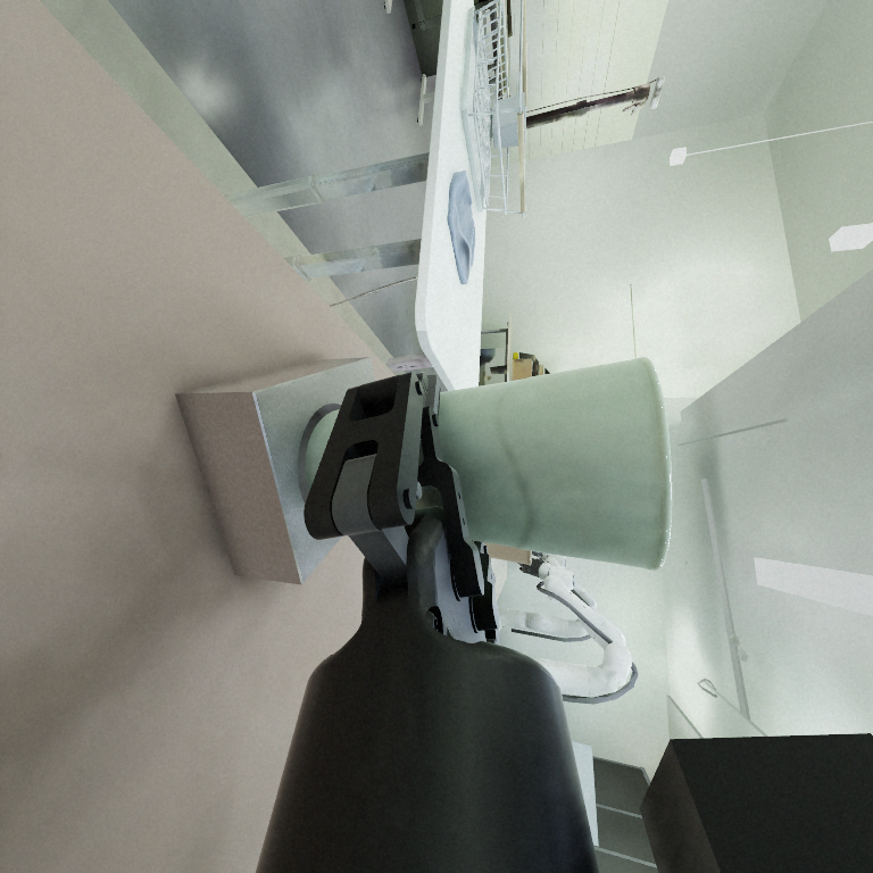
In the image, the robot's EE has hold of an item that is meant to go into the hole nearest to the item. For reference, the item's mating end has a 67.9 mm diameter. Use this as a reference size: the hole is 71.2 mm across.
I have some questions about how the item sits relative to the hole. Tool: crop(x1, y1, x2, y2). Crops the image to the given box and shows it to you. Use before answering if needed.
crop(150, 120, 680, 650)
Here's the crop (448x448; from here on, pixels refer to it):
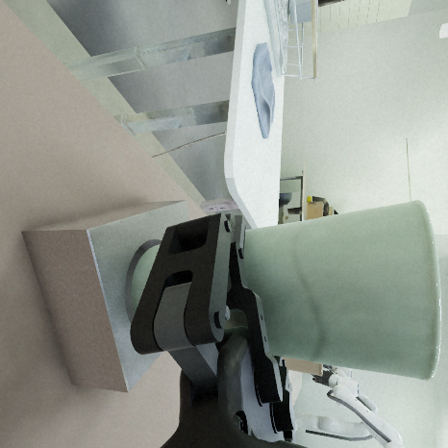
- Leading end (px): (163, 289)
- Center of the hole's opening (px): (156, 288)
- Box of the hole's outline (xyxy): [124, 239, 180, 339]
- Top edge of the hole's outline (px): (159, 239)
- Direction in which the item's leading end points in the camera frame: [-0.92, 0.04, 0.39]
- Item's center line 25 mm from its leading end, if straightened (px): (195, 291)
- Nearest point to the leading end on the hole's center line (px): (163, 288)
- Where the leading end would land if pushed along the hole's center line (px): (156, 289)
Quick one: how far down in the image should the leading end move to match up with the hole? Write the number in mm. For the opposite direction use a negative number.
-0.8
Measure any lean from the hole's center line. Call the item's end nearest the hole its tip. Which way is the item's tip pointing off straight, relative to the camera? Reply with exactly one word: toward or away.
away
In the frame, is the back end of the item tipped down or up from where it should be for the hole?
up
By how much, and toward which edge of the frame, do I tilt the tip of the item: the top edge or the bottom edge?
2° toward the top edge
